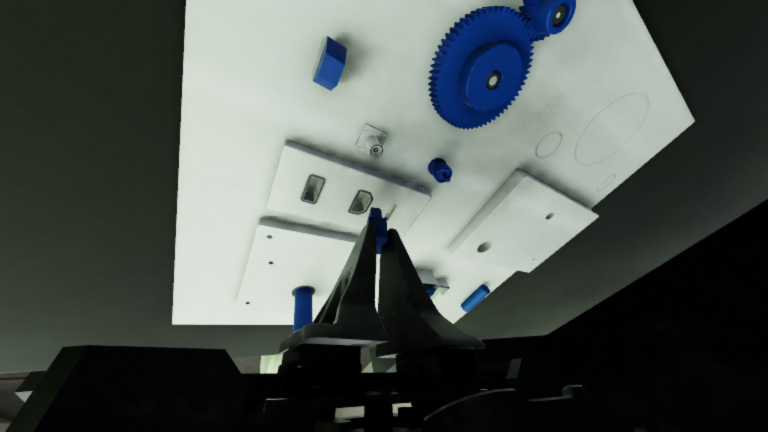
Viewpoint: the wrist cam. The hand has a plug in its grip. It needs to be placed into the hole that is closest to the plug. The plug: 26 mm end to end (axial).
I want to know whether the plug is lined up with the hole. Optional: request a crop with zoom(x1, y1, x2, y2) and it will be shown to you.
zoom(320, 150, 420, 250)
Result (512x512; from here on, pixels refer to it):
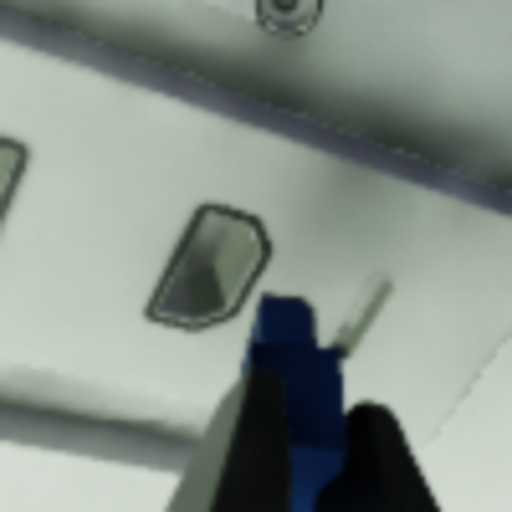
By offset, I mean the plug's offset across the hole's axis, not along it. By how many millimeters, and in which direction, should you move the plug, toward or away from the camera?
3.2 mm toward the camera
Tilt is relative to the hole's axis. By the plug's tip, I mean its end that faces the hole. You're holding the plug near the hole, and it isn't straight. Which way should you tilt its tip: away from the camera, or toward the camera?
away
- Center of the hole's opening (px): (212, 271)
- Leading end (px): (278, 333)
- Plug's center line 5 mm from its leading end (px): (279, 361)
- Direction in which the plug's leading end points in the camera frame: [-0.05, -0.78, 0.62]
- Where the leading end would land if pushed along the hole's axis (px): (258, 274)
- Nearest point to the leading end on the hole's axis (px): (228, 330)
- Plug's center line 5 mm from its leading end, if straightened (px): (285, 356)
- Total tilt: 15 degrees
